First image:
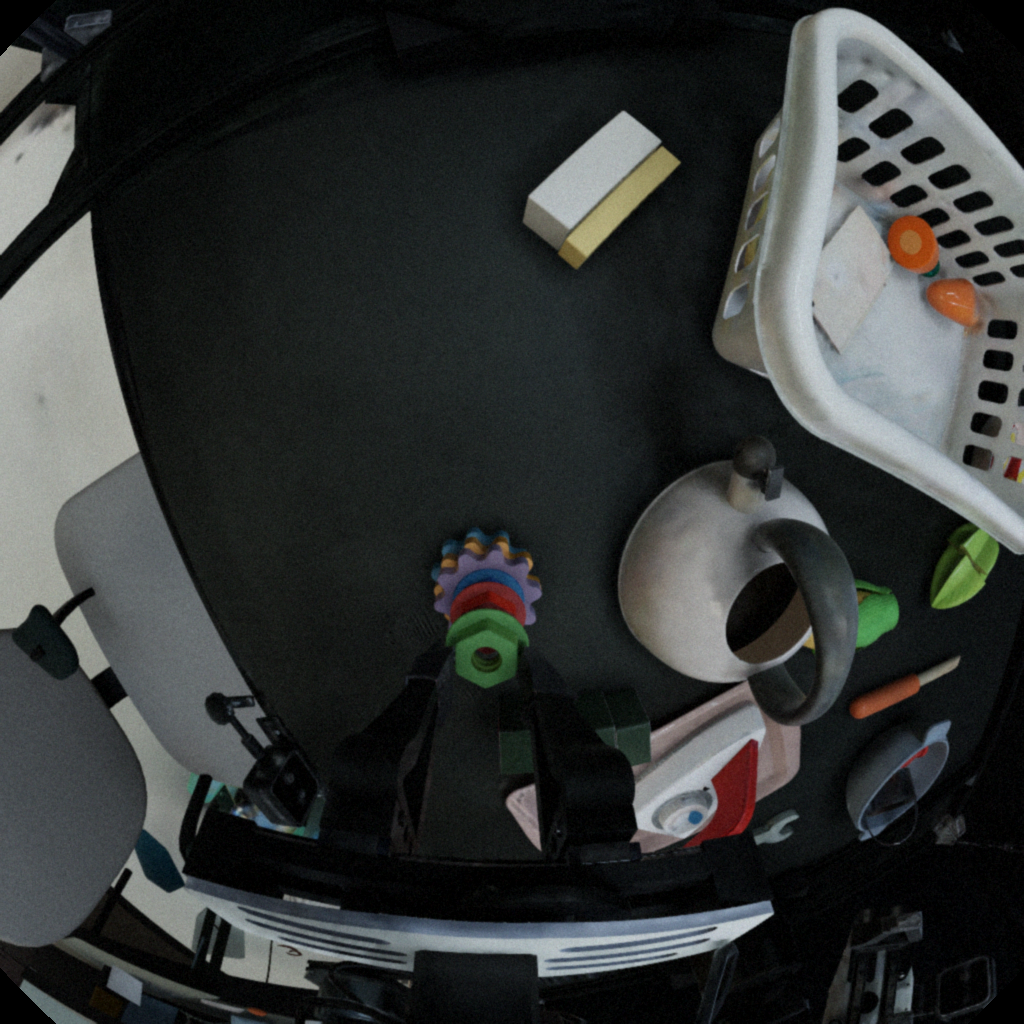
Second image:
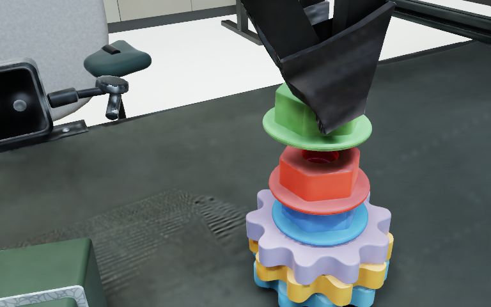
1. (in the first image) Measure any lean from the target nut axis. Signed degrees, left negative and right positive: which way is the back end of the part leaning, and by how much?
-1.6°
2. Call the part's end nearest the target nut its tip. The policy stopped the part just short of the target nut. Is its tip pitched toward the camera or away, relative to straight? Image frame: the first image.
Its tip is pitched away from the camera.
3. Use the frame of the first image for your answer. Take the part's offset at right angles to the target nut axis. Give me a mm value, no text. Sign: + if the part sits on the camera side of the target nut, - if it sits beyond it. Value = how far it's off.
-1.8
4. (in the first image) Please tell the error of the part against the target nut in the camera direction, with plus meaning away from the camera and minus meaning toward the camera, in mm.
+1.8 mm
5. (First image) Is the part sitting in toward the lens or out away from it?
out
